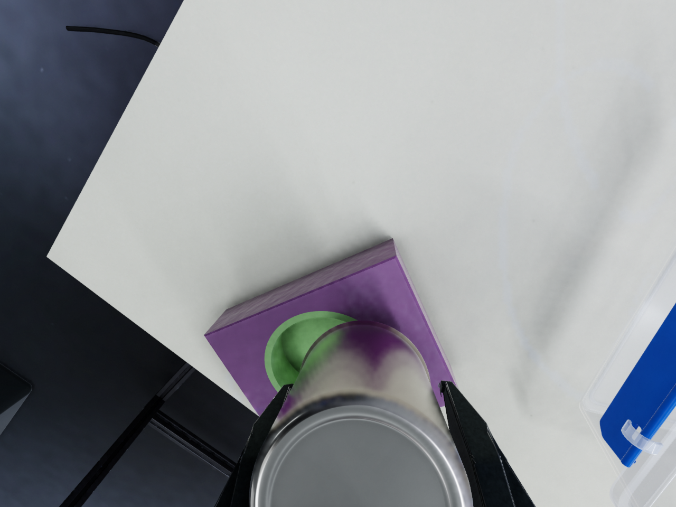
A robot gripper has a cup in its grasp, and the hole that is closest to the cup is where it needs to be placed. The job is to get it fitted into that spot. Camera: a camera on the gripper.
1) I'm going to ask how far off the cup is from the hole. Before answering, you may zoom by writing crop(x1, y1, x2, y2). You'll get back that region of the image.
crop(190, 147, 550, 507)
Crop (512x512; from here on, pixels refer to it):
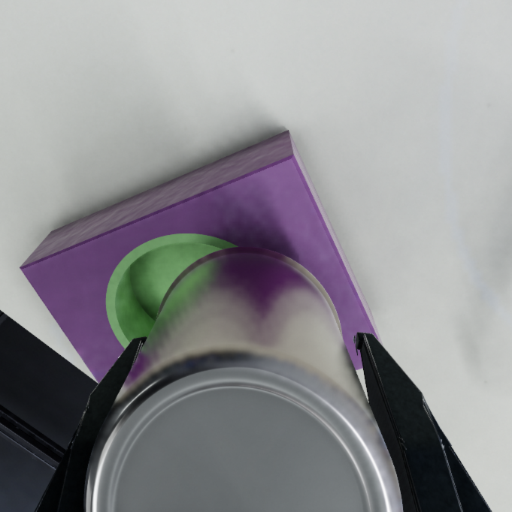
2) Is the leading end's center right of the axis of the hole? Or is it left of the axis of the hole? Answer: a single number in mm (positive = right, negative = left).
19.5
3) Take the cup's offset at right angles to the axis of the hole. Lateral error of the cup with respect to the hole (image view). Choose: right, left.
Right
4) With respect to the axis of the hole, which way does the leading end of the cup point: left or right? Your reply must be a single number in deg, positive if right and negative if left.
2
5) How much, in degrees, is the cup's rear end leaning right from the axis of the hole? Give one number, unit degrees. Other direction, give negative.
-2
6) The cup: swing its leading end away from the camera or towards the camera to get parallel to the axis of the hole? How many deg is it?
Towards, 23 degrees
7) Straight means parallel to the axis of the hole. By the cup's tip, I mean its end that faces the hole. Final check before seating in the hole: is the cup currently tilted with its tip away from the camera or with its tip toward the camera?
It is tilted with its tip 23° away from the camera.
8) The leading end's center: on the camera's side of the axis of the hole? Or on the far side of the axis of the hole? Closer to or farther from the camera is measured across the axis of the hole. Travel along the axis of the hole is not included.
Camera's side
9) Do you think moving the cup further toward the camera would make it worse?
Yes
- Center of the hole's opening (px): (193, 312)
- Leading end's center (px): (246, 341)
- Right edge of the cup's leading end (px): (342, 357)
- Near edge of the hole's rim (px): (200, 243)
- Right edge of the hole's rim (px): (273, 324)
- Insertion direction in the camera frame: [0.10, -0.33, 0.94]
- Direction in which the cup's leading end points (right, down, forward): [0.09, 0.08, 0.99]
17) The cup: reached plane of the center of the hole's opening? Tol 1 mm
No
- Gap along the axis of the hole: 24.2 mm
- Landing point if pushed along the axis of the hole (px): (248, 294)
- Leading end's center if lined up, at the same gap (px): (183, 361)
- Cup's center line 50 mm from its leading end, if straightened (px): (240, 508)
